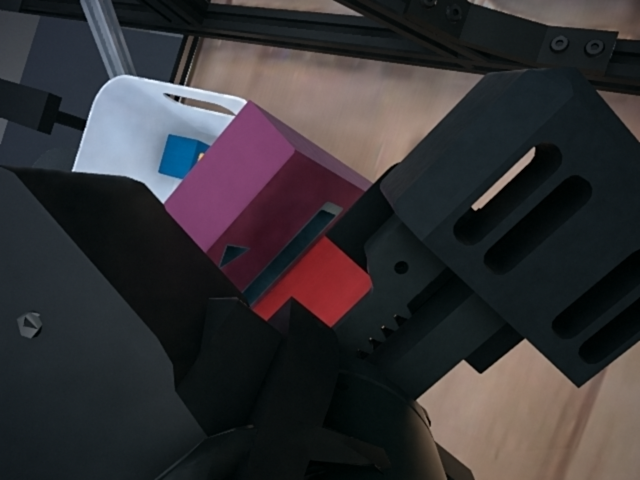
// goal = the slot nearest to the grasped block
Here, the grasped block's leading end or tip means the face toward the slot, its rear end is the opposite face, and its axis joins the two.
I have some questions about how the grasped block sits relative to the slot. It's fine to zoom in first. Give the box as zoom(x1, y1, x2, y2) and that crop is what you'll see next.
zoom(210, 120, 450, 360)
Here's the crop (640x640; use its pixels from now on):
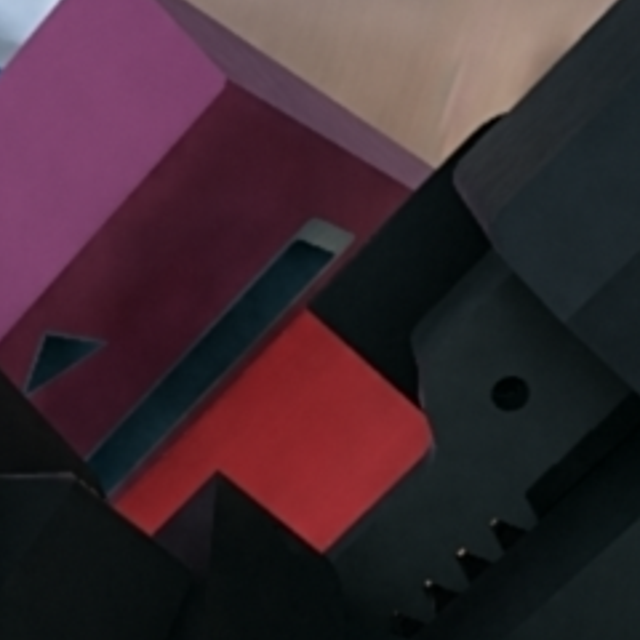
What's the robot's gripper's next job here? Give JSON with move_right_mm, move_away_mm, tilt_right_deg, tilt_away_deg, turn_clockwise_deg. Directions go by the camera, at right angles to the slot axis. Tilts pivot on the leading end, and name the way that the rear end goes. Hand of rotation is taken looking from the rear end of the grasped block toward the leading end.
{"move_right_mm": -1.4, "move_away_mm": 3.3, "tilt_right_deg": -1, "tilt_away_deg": -1, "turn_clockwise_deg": -1}
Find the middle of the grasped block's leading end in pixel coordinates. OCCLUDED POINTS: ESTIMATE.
(229, 409)
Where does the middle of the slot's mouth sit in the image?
(192, 377)
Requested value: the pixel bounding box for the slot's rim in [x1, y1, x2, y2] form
[48, 237, 337, 500]
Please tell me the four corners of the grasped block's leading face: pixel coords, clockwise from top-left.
(341, 268), (376, 282), (131, 532), (82, 536)
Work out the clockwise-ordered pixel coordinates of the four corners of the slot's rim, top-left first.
(297, 237), (337, 253), (102, 499), (48, 500)
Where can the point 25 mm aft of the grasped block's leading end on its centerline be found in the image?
(325, 528)
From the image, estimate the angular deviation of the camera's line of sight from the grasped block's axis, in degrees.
70°
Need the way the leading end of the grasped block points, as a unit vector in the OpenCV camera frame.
[-0.61, -0.70, 0.37]
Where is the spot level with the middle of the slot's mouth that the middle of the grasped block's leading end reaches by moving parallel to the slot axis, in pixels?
(194, 365)
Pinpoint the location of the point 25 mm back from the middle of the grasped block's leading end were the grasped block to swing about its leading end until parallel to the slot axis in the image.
(324, 529)
